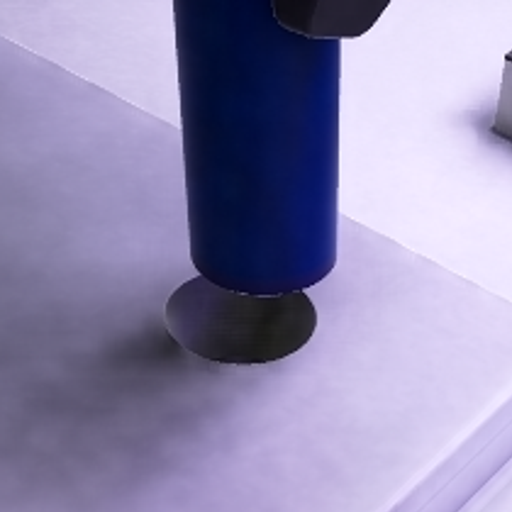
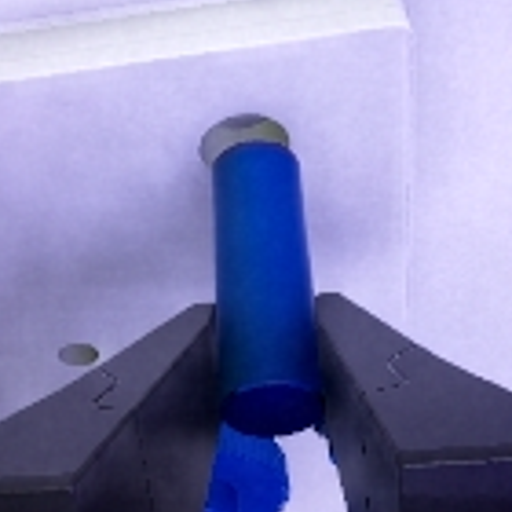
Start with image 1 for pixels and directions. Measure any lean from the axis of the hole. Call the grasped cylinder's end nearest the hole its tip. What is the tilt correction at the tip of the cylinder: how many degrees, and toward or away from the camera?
2° away from the camera

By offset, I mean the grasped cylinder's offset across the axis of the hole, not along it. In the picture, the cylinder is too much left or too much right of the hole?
Too much right

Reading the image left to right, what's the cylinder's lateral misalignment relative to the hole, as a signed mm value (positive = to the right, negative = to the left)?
+2.4 mm

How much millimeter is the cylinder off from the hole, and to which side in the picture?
2.4 mm to the right

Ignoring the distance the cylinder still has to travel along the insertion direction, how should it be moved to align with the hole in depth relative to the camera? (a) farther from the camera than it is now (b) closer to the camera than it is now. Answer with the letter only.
b

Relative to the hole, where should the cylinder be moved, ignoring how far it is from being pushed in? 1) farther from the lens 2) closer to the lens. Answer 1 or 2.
2

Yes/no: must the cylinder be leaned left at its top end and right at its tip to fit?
no

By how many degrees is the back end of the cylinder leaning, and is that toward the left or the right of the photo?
3°, toward the left.

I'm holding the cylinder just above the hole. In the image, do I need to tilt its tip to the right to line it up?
No
